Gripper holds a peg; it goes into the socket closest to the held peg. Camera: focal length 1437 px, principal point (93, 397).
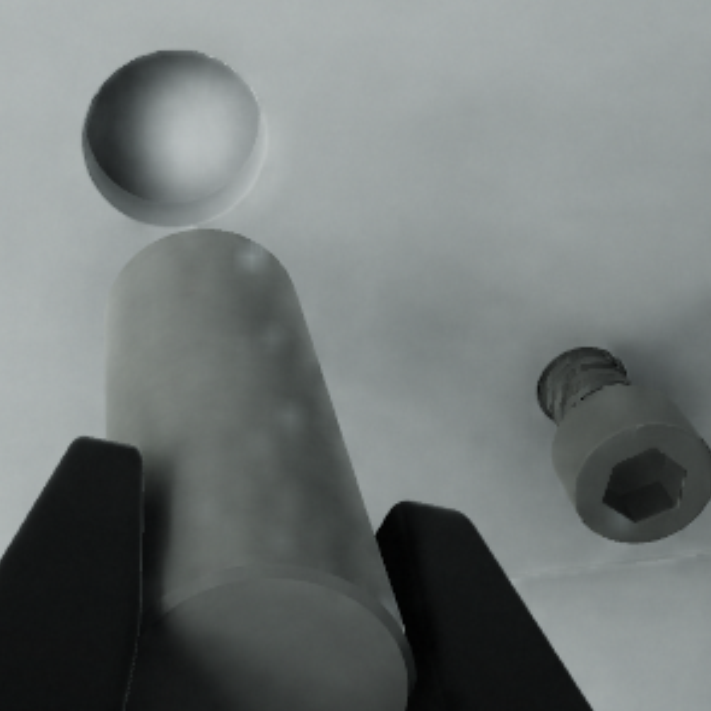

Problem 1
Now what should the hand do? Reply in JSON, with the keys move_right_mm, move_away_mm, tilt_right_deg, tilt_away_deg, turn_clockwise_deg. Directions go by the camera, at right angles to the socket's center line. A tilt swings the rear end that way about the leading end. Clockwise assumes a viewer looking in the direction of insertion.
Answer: {"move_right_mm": -0.6, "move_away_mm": -8.0, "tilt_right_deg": -1, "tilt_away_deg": 0, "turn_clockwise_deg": 0}
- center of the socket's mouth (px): (174, 141)
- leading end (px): (201, 318)
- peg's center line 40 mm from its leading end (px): (246, 597)
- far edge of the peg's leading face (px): (210, 404)
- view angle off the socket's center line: 17°
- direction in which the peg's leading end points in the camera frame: [0.00, -0.45, 0.89]
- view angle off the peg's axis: 24°
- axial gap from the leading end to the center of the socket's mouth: 23.4 mm
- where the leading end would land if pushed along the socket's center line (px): (189, 220)
